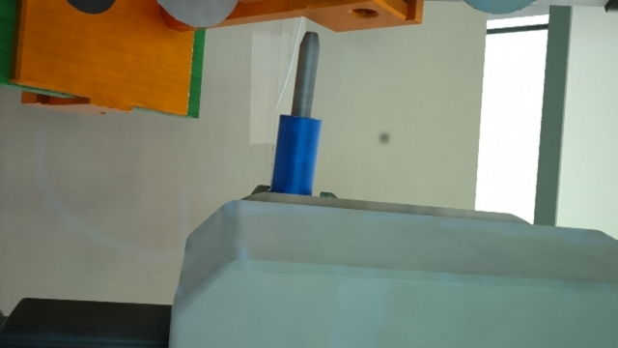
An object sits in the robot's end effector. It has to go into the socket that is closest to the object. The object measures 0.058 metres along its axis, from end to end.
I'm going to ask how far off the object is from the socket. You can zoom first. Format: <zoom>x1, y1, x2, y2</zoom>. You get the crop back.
<zoom>230, 0, 410, 180</zoom>
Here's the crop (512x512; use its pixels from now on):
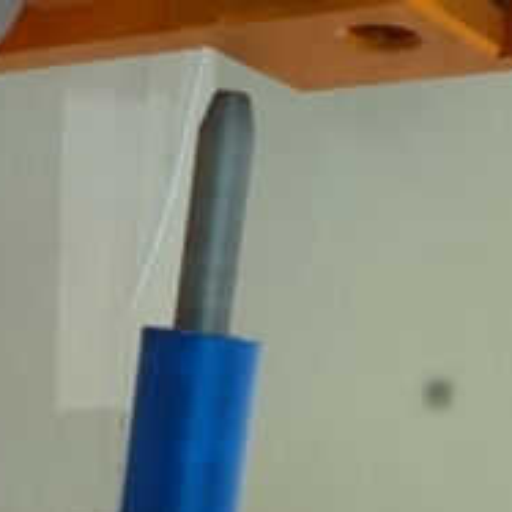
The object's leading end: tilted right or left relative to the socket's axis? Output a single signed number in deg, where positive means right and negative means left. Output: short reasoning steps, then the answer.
Leading end at (232, 91)
30 mm back along its center line: (194, 386)
If it were straight, that would be at (206, 388)
The difference has a component of 13.6 px left
At about 9.76 px/mm, that's 13.6 / 9.76 = 1.4 mm
Its tail end leans asin(1.4 / 30) = 3° that way, so its leading end points right
Final answer: +3
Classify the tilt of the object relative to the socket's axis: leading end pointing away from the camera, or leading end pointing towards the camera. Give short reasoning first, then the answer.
If it were straight, the object would be seen about 76° from end-on
It's seen about 83° from end-on
Its tail end leans 83 - 76 = 7° away from the camera, so its leading end points towards the camera
Final answer: Towards
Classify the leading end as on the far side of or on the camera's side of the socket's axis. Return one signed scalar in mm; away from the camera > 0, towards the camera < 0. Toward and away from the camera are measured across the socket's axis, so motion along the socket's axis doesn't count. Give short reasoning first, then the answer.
Leading end at (232, 91), socket at (380, 36)
Gap along the axis ≈ 3.4 mm
Pushed straight in, it lands at (235, 58)
Its miss has a component of 33.9 px away from the camera
Scale that way ≈ 2.83 px/mm
Offset = 33.9 / 2.83 = 12.0 mm
Final answer: +12.0
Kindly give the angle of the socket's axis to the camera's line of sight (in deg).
74°
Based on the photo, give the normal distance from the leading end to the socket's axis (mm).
18.4 mm
